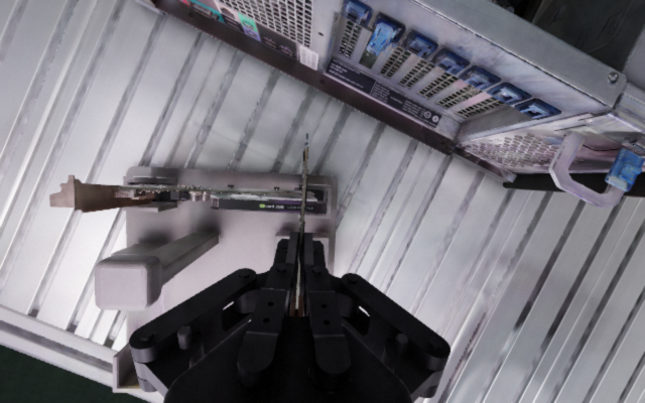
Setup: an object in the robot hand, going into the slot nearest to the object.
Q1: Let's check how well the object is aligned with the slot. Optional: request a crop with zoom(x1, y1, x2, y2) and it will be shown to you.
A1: zoom(160, 140, 390, 370)
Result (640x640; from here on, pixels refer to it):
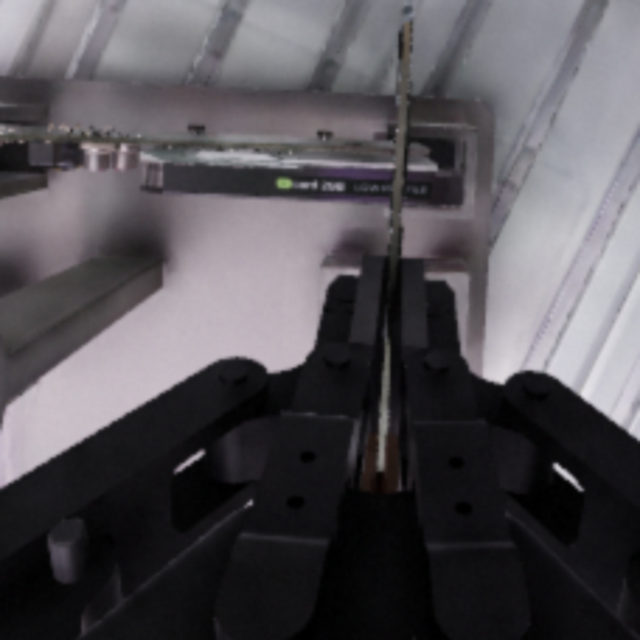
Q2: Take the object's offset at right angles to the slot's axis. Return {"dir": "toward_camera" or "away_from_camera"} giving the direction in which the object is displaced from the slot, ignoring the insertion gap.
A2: {"dir": "toward_camera"}
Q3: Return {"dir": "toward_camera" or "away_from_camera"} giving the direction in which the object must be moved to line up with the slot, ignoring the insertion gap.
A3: {"dir": "away_from_camera"}
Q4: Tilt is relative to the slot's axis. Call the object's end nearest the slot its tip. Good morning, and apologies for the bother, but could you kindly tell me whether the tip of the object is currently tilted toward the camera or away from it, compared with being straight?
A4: Away
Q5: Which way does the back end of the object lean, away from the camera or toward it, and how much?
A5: Toward the camera, 18 degrees.
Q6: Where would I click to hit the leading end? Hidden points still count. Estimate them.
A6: (382, 422)
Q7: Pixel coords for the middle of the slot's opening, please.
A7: (379, 473)
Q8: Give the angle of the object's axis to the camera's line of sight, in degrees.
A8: 34
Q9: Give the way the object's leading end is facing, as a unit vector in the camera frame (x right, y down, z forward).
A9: [-0.09, 0.77, 0.63]
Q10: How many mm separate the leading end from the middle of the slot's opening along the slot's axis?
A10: 23.6 mm
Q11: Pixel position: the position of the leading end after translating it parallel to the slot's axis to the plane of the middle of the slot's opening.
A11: (379, 487)
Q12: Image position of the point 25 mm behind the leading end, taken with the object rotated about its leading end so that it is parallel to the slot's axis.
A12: (386, 348)
